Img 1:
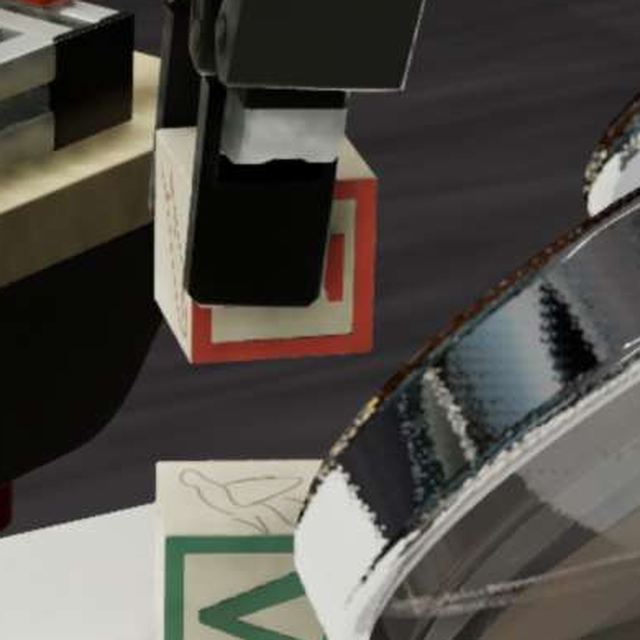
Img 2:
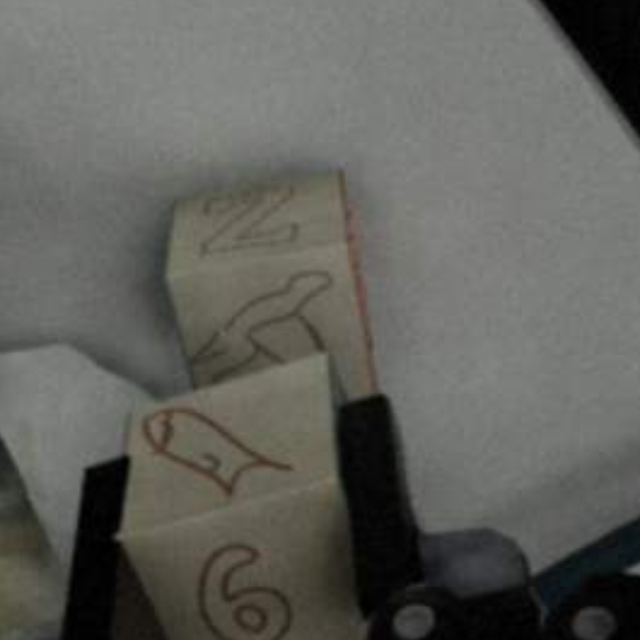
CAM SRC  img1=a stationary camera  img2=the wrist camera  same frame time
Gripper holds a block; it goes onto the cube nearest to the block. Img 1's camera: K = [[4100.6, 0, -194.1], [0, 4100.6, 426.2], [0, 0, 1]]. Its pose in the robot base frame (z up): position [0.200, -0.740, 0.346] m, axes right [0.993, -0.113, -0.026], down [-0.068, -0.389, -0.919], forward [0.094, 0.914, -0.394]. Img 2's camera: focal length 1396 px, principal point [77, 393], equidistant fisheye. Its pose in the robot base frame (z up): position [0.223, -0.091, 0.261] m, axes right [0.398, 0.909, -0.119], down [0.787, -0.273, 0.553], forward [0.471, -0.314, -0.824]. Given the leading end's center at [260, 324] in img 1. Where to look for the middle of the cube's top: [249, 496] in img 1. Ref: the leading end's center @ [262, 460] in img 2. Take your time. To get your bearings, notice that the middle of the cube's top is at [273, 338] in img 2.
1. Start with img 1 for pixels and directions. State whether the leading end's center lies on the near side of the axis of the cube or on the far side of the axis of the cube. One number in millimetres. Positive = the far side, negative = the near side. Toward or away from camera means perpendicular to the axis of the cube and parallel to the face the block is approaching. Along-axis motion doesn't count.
-2
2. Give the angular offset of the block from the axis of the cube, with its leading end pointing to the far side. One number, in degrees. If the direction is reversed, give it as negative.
-1
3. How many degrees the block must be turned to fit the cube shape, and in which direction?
9° clockwise
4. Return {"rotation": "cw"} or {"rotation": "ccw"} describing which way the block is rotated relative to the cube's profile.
{"rotation": "ccw"}
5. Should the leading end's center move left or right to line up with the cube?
Left
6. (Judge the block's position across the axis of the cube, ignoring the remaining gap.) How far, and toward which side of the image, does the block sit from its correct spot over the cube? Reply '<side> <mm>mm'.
right 1mm
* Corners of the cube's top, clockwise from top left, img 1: [155, 459], [331, 458], [347, 534], [162, 535]
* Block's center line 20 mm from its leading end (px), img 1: [263, 208]
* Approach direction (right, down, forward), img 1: [0.03, 0.92, 0.39]
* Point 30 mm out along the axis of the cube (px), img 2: [273, 446]
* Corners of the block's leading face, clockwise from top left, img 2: [127, 410], [330, 349], [390, 508], [200, 559]
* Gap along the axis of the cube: 31 mm
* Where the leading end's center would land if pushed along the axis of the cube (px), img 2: [263, 347]
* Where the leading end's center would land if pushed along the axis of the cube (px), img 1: [257, 500]
